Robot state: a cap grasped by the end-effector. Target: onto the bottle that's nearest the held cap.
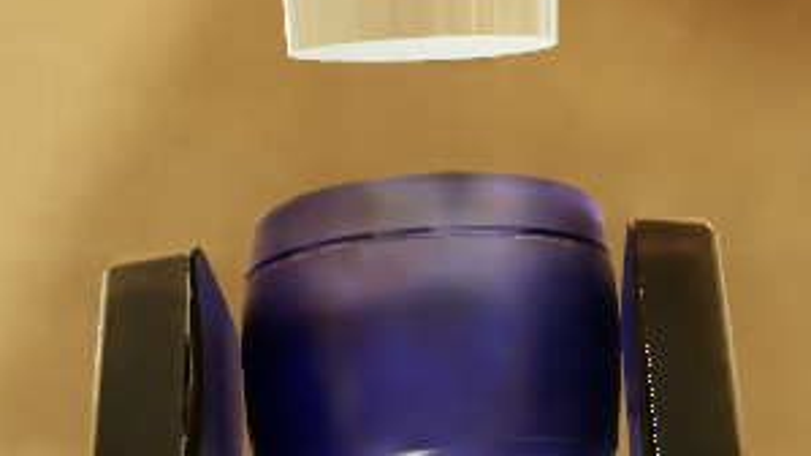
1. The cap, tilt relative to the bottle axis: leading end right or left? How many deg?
Right, 0.1 degrees
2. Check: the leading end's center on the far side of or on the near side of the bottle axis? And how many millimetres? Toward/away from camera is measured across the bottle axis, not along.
Unclear from this view: somewhere between 2 mm to the near side and 10 mm to the far side. A closer look or another angle would help.
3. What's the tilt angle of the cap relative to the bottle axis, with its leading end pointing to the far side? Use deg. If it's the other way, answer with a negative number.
16.0
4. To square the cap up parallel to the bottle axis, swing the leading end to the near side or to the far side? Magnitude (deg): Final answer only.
Near side, 16.0 degrees
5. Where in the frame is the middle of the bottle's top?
(424, 50)
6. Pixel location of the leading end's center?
(428, 219)
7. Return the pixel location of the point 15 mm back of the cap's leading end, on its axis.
(436, 399)
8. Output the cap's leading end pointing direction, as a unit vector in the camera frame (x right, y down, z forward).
[-0.09, -0.92, 0.39]
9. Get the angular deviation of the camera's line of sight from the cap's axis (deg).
75.3 degrees
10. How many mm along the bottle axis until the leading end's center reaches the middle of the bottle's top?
14 mm
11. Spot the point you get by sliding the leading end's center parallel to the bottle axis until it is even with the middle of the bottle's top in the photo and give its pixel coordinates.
(421, 52)
